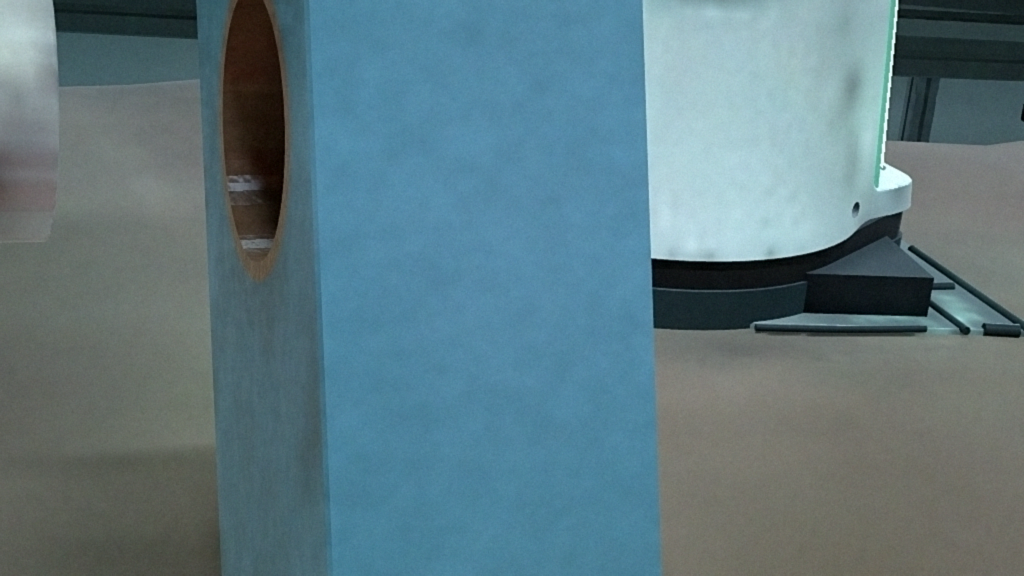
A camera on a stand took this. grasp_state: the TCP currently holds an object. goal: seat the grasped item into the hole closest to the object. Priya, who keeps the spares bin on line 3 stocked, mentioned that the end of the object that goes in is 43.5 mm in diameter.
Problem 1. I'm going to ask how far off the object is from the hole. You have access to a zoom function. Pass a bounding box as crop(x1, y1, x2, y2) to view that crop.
crop(0, 0, 410, 410)
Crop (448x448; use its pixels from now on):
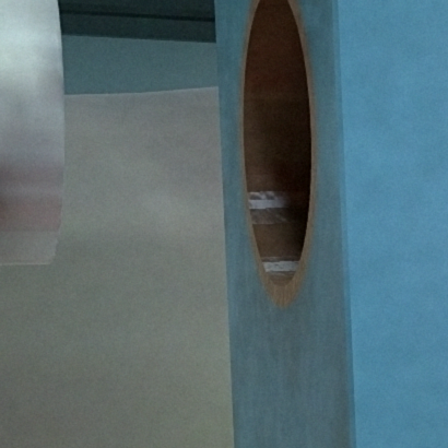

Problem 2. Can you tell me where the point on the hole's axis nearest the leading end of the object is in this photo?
[48, 141]

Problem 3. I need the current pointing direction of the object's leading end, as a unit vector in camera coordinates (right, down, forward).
[0.93, -0.03, 0.37]

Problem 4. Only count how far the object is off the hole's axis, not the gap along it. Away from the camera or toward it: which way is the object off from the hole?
toward

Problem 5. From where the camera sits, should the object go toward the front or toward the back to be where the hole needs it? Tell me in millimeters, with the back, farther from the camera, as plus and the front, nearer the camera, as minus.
+1 mm

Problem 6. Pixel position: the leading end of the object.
[47, 112]

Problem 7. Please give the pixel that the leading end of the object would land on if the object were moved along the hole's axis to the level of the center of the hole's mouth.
[275, 111]

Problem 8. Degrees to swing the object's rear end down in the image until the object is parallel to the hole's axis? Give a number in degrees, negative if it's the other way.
1

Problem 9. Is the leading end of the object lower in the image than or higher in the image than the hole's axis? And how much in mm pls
4 mm higher

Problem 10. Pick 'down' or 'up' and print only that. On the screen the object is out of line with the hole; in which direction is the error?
up

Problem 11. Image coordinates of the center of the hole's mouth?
[274, 138]

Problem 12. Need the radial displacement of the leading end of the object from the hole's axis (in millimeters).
4
